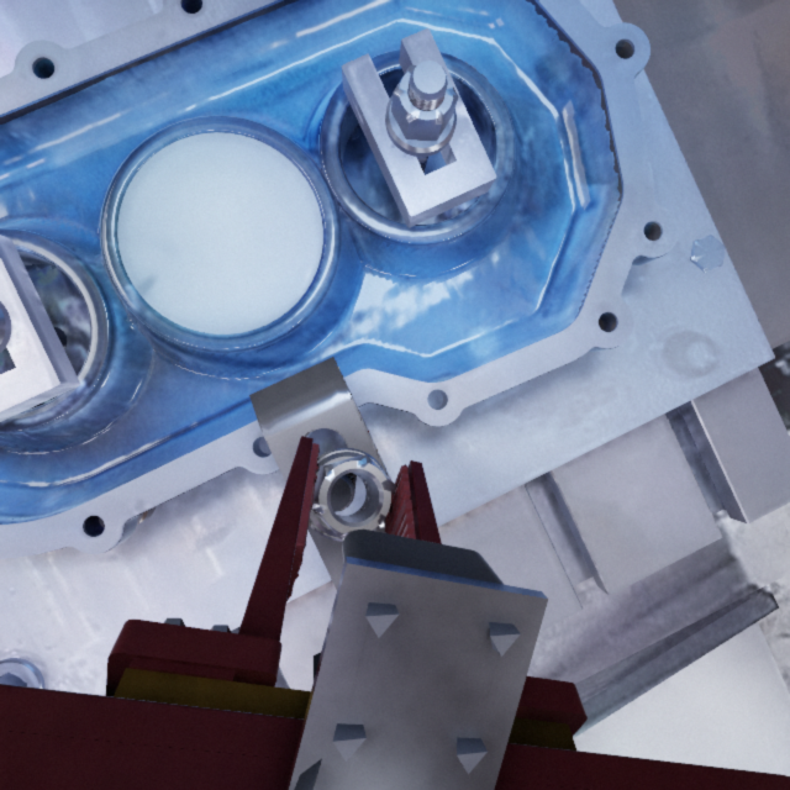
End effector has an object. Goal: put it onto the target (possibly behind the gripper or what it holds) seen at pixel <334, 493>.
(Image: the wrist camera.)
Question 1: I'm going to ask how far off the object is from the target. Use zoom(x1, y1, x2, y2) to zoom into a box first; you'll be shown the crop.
zoom(300, 420, 430, 550)
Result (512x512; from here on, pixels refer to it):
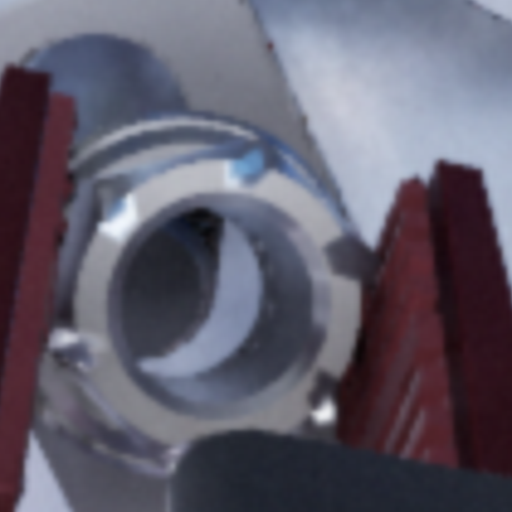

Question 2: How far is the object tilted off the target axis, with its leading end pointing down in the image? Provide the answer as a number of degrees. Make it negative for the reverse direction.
+8.0

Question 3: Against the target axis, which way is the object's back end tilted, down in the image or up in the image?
Up

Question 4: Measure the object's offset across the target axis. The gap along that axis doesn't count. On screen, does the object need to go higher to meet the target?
No

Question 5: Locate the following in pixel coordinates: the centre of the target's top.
(136, 290)

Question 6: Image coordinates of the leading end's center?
(177, 289)

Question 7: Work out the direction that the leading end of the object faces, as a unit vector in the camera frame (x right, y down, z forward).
[-0.23, 0.14, 0.96]

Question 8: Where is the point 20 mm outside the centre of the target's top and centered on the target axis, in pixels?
(122, 336)

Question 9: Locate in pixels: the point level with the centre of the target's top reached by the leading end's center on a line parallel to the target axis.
(181, 267)

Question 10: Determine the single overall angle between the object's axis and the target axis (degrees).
12.7
